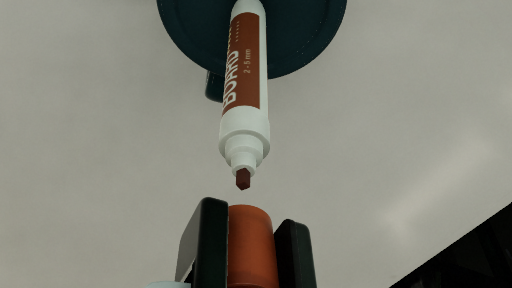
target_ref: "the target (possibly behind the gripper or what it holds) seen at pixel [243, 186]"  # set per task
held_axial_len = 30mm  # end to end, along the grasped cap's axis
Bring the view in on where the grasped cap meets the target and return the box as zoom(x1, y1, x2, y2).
zoom(170, 128, 330, 288)
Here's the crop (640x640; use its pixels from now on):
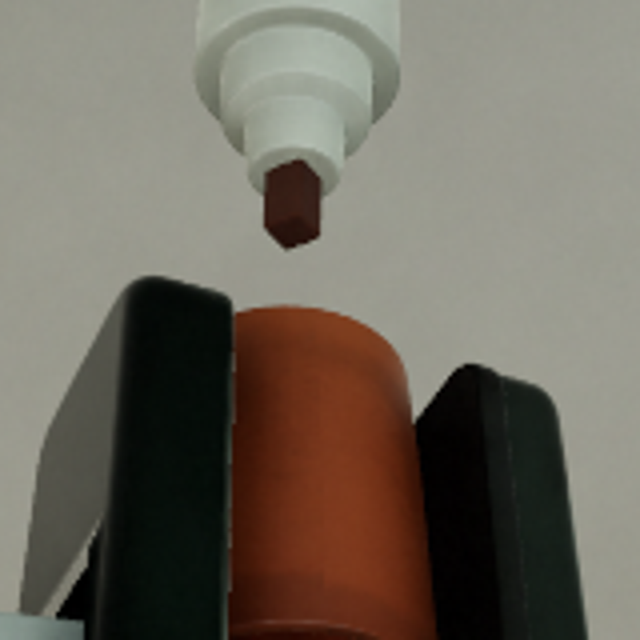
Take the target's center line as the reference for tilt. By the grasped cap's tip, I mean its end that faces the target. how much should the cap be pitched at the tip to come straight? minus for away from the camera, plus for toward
+5°
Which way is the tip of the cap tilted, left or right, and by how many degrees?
Left, 2 degrees
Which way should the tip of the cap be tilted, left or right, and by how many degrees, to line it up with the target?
Right, 2 degrees
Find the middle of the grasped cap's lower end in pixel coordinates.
(284, 386)
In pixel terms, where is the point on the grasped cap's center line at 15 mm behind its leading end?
(285, 562)
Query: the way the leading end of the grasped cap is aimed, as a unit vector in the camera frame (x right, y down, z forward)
[-0.03, -0.64, 0.77]
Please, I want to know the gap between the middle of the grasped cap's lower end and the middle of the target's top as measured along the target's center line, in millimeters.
14.5
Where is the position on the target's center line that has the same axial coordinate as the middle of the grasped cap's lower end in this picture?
(287, 387)
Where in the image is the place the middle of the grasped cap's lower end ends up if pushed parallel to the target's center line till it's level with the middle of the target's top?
(289, 232)
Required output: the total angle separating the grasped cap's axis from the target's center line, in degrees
6
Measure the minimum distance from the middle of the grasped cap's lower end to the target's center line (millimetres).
0.2
